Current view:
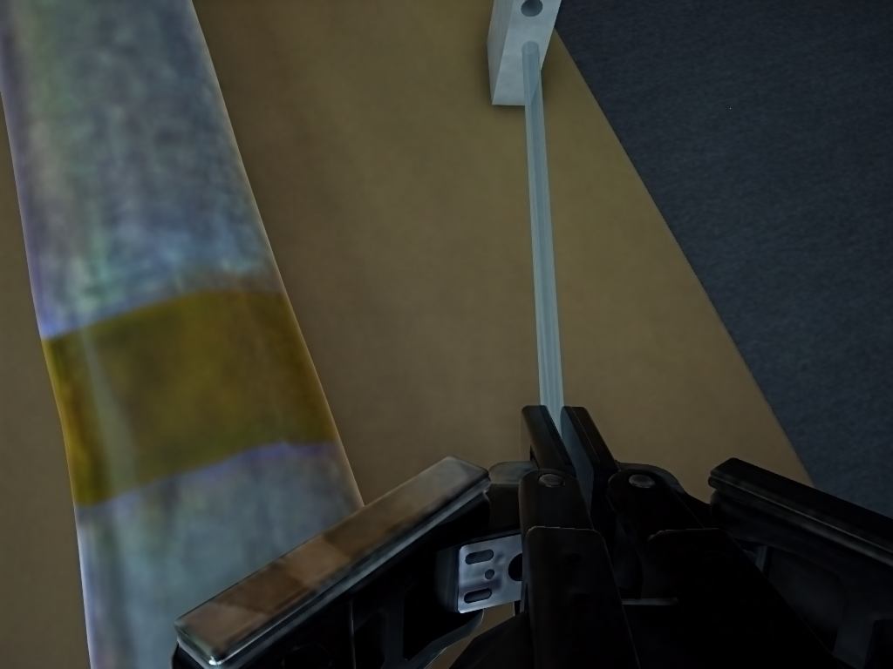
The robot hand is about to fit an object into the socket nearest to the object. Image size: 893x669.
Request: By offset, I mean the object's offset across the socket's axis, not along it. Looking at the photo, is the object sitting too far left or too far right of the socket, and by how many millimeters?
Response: Too far left, 2.1 mm
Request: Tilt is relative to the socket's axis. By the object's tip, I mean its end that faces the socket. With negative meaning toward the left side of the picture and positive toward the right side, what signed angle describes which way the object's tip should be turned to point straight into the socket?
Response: -1.7°
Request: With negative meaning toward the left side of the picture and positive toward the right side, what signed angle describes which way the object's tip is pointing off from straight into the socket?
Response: +1.7°
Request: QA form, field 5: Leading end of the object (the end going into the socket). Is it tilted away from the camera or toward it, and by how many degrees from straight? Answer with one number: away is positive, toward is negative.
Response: 5.2°
